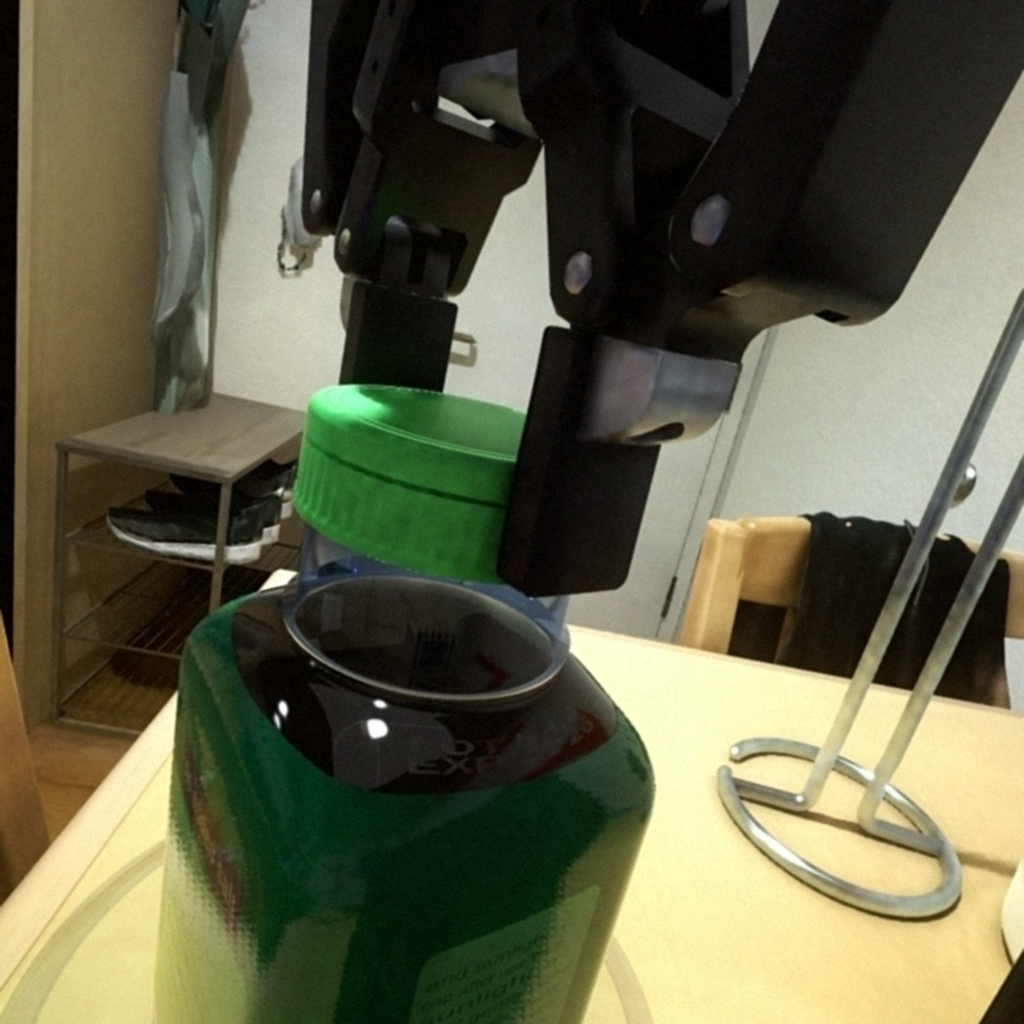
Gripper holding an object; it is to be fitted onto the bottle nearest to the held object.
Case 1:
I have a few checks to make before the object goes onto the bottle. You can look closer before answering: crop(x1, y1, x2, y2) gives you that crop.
crop(180, 250, 770, 840)
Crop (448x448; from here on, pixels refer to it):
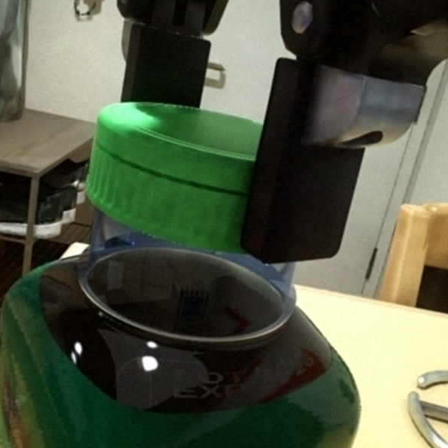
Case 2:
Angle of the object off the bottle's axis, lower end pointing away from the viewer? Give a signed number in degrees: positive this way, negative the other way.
0
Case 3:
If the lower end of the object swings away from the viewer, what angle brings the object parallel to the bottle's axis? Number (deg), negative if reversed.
0
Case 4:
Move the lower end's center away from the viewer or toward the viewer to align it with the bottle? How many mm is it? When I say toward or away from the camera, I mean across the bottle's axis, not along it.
1 mm toward
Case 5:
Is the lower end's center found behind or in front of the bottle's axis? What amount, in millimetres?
1 mm behind
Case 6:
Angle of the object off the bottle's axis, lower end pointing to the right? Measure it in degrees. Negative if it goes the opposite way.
0
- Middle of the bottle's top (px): [191, 270]
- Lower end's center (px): [208, 203]
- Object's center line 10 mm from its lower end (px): [216, 164]
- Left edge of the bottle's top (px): [81, 249]
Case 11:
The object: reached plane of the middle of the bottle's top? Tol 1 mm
No
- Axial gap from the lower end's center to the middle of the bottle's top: 19 mm
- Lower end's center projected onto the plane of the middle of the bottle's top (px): [194, 270]
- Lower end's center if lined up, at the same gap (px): [204, 203]
